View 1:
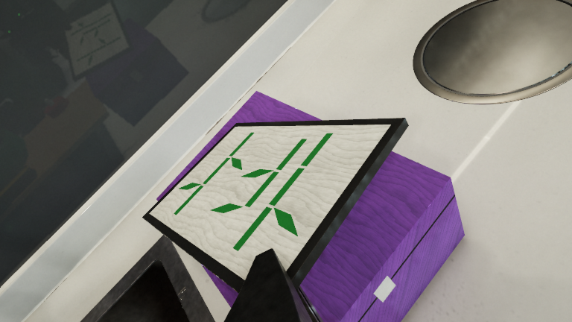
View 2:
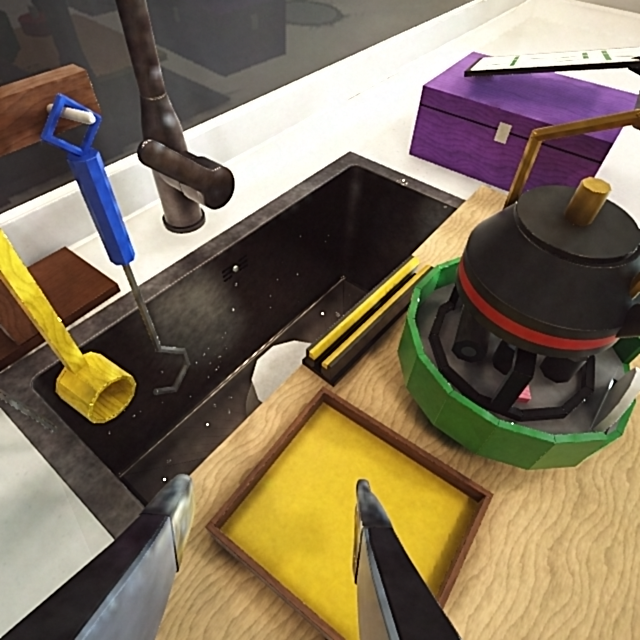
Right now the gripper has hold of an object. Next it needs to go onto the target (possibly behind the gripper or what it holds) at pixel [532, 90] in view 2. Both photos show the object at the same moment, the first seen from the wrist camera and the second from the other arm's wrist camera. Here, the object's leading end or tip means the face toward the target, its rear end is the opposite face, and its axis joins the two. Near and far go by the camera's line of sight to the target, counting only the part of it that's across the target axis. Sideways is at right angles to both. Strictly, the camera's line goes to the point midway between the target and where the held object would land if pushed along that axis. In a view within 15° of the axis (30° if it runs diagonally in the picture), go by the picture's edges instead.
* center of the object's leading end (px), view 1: [250, 183]
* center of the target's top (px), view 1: [266, 190]
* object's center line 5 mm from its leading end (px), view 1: [246, 179]
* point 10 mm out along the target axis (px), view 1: [260, 184]
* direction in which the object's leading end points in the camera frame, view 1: [0.52, 0.71, 0.47]
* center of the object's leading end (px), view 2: [557, 64]
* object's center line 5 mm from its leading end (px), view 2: [558, 59]
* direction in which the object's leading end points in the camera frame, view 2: [0.10, 0.81, 0.58]
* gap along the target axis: 34.4 mm
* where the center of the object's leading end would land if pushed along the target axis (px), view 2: [544, 95]
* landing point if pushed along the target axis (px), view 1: [274, 205]

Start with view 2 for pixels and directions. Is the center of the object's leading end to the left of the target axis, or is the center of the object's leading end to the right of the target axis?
right

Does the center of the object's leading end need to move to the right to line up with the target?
no

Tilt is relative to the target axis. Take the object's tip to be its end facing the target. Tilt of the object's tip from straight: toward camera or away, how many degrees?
Toward, 10°

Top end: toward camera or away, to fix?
toward

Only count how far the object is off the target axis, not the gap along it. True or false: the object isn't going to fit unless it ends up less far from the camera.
False

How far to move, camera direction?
8.0 mm away from the camera.

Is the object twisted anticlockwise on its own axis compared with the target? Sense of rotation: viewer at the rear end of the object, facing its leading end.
yes

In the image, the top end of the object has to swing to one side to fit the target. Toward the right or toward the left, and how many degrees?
Toward the right, 13°

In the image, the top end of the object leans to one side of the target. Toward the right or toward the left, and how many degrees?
Toward the left, 13°

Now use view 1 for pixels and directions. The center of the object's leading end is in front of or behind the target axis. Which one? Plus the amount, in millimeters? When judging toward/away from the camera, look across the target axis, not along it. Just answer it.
in front, 17.0 mm

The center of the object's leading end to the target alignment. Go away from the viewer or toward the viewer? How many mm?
away, 17.0 mm

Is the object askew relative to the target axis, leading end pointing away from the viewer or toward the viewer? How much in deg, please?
toward, 15 deg

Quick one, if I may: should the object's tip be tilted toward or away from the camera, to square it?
Away
